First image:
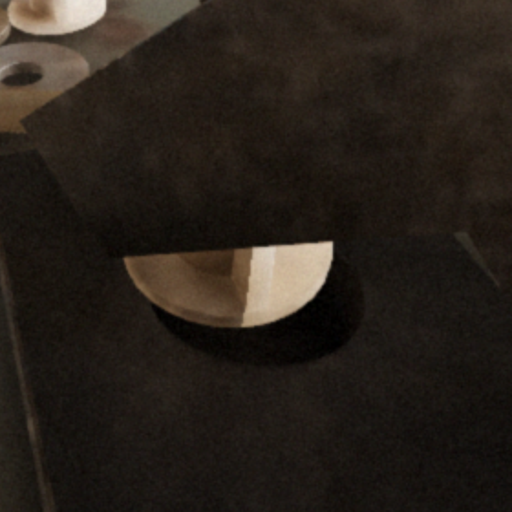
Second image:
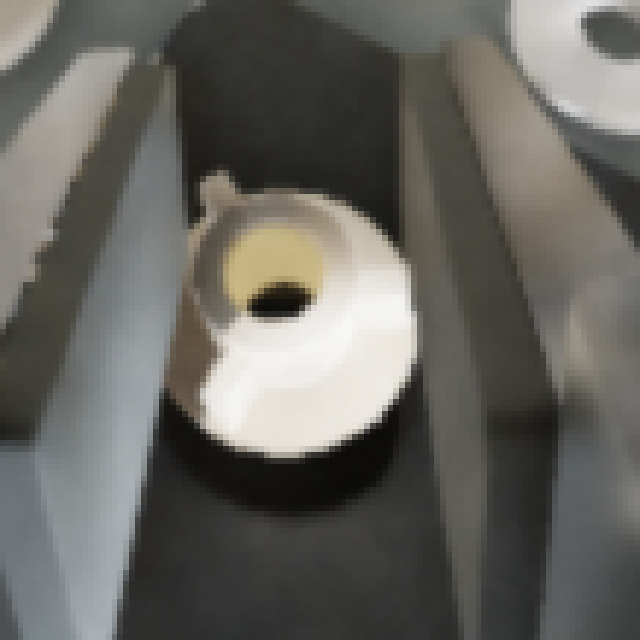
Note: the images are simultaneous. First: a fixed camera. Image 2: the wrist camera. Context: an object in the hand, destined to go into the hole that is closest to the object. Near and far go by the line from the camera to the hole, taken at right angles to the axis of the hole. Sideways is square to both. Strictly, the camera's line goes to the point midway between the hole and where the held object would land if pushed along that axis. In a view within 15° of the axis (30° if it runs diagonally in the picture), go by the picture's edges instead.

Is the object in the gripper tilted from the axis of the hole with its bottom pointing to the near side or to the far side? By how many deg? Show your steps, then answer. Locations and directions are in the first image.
If it were straight, the object would be seen about 49° from end-on
It's seen about 40° from end-on
Its rear end leans 49 - 40 = 9° to the near side, so its bottom points to the far side
So: 9 degrees to the far side

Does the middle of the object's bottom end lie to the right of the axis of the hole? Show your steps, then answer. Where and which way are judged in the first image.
Bottom at (222,248), hole at (252,289)
Gap along the axis ≈ 4.1 mm
Pushed straight in, it lands at (220,272)
Its miss has a component of 33.8 px left
Scale that way ≈ 8.65 px/mm
Offset = 33.8 / 8.65 = 3.9 mm
So: no

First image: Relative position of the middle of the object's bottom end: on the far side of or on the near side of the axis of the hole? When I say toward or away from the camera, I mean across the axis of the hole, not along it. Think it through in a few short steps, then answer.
The first image: bottom at (222,248), hole at (252,289)
The second image: bottom at (284,324), hole at (287,384)
Let g be the gap along the axis, d the offset away from the first image's camera, and s the offset to the right in the first image
s ≈ -3.9 mm
In the first image it looks 4.5 mm out along the axis: 0.72 g + 0.69 d + 0.02 s = 4.5
In the second image it looks -1.8 mm across the axis (right is positive): 0.59 d + 0.81 s = -1.8
Solving: g = 4.2 mm, d = 2.3 mm
So: far side
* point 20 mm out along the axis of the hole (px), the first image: (270,154)
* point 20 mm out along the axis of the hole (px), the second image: (308,314)
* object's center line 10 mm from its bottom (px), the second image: (279,298)
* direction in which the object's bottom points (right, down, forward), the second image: [-0.03, 0.43, 0.90]
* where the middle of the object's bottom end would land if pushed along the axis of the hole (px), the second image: (281,337)

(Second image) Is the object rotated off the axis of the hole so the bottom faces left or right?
right

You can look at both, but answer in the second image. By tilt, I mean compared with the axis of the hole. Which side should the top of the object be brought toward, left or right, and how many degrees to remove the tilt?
Right, 5°
